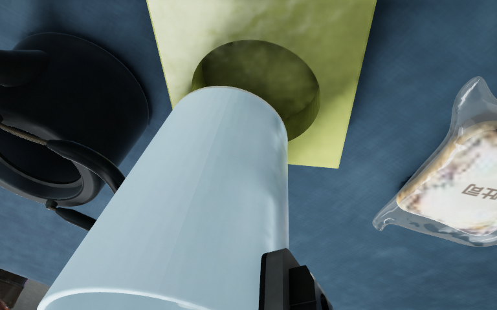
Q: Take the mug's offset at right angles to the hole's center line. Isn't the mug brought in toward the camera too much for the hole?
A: No

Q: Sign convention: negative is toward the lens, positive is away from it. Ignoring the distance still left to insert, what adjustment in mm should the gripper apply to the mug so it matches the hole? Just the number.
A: -17

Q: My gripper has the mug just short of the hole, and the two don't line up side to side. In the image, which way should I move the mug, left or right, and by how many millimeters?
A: Right, 9 mm

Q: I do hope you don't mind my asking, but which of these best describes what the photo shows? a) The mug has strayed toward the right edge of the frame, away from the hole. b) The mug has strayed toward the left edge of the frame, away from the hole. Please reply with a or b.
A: b

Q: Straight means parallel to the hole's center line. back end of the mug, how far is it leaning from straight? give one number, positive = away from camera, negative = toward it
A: -5°

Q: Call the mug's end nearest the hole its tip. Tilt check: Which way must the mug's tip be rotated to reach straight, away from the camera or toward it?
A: The tip must be rotated 5° toward the camera.

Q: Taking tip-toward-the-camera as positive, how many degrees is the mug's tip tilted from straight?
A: -5 degrees
